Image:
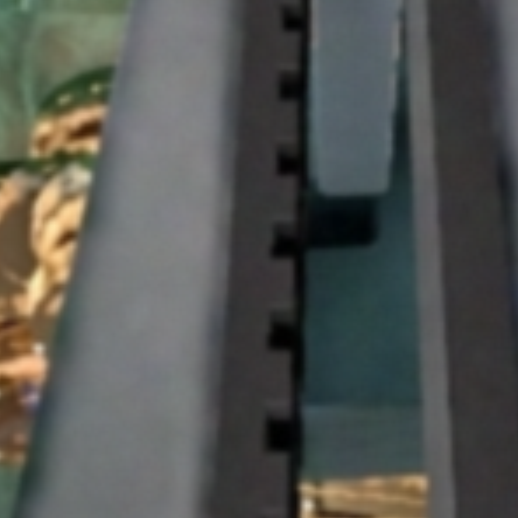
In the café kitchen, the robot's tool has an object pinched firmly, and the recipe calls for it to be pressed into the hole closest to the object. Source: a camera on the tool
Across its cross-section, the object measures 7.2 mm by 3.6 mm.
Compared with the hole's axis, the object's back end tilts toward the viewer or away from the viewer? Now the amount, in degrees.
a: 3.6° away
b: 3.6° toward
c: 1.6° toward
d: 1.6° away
d

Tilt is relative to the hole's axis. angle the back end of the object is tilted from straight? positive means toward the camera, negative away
-1.6°

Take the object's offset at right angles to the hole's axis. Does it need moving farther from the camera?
No.

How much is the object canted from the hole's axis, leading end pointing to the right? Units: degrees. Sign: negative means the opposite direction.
0.2

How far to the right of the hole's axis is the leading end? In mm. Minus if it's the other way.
2.6
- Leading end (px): x=353, y=180
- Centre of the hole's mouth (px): x=328, y=212
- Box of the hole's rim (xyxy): [275, 176, 381, 250]
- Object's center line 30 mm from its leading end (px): x=355, y=44
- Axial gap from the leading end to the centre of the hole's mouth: 3.6 mm
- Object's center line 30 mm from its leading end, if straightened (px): x=356, y=53
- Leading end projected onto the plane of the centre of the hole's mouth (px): x=352, y=193
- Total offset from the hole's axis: 3.3 mm
